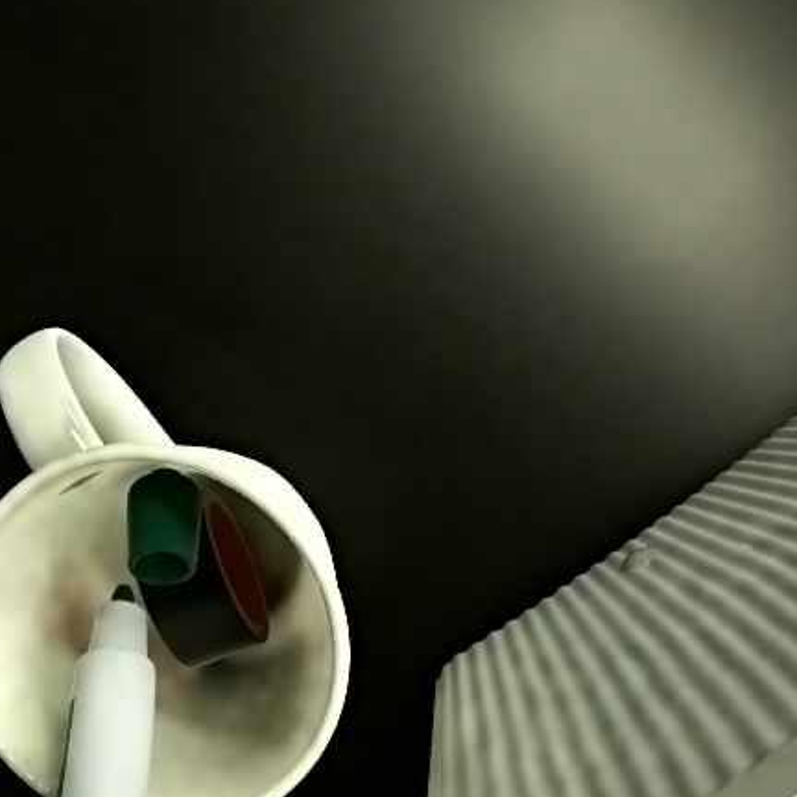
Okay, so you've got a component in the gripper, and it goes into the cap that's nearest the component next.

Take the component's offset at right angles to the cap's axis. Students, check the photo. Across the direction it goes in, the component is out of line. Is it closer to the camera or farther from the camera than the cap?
Closer

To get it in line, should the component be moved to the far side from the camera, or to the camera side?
To the far side from the camera, 5 mm.

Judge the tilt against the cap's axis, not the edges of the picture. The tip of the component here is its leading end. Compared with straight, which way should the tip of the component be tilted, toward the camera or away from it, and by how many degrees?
Toward the camera, 3°

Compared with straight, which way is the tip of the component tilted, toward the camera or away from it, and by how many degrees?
Away from the camera, 3°

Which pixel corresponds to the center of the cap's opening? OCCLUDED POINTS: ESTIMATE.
[161, 568]

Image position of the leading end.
[124, 587]

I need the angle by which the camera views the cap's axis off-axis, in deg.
56°

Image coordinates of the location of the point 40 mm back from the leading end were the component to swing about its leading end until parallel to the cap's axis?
[103, 751]

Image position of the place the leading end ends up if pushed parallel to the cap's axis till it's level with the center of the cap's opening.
[128, 551]
